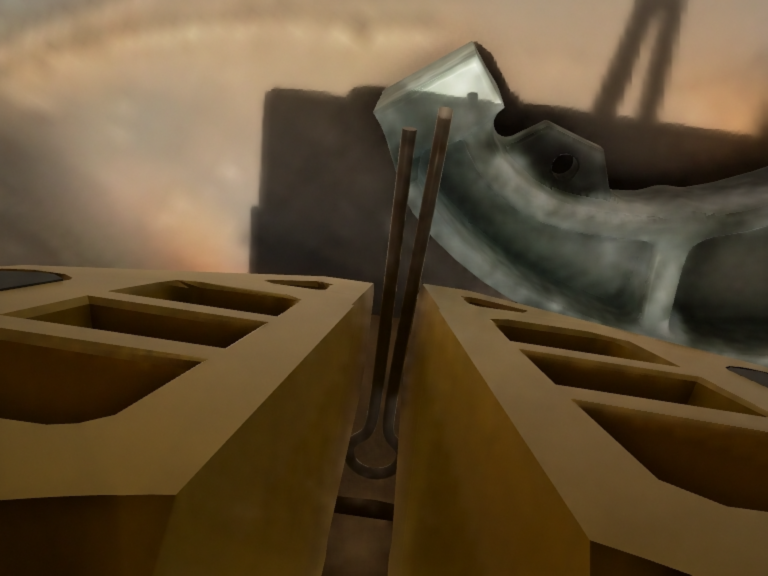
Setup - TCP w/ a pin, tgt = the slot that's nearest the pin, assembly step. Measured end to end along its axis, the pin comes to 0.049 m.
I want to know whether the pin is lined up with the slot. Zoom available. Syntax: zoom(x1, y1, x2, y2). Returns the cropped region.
zoom(220, 250, 520, 550)
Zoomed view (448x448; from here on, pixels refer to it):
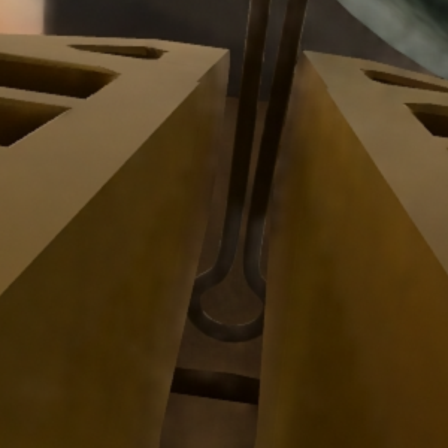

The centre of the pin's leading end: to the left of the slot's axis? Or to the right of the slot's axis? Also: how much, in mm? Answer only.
Right, 0.3 mm

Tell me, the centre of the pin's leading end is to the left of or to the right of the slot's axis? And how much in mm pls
Right, 0.3 mm

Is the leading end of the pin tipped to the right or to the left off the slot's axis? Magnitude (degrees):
Left, 1°

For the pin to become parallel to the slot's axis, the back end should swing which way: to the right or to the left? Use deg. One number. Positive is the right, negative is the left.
-1

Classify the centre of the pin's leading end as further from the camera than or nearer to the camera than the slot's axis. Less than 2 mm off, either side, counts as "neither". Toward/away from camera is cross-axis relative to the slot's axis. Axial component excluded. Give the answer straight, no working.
Further

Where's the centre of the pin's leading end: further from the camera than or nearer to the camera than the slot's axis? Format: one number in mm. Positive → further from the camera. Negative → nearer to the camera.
2.8

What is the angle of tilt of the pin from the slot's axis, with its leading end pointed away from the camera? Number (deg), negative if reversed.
0
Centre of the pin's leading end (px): (225, 339)
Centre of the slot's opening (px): (216, 384)
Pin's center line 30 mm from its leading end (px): (272, 39)
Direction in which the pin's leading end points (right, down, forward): [-0.12, 0.87, 0.47]
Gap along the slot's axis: 2.6 mm
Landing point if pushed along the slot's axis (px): (223, 361)
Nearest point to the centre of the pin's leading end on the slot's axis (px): (219, 363)
